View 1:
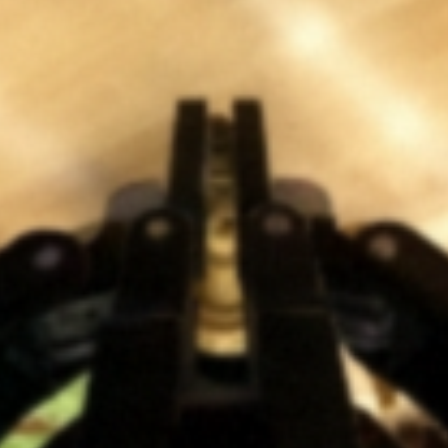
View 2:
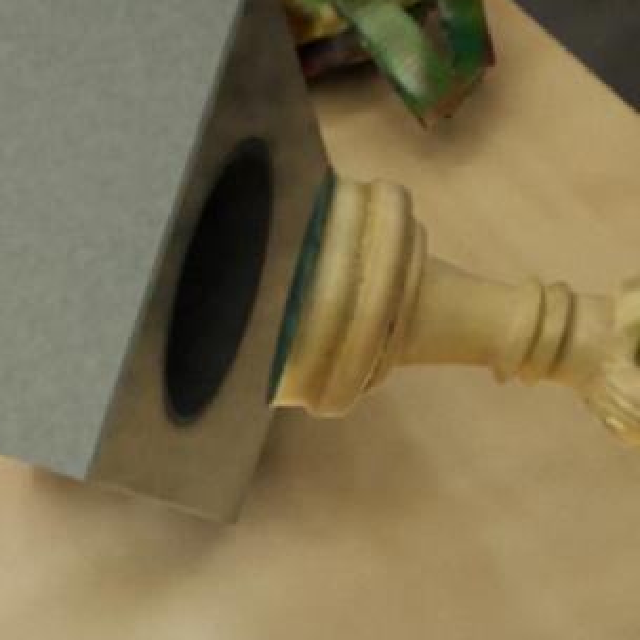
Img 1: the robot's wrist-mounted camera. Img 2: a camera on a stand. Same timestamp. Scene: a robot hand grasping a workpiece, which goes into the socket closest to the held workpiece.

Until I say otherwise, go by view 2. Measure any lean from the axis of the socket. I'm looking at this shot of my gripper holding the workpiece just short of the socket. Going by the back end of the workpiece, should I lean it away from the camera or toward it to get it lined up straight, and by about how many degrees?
Toward the camera, 16°
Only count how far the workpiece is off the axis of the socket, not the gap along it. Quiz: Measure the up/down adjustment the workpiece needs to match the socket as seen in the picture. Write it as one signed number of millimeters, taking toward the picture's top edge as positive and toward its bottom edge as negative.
-2 mm
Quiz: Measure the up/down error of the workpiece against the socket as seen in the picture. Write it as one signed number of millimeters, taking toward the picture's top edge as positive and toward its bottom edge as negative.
+2 mm
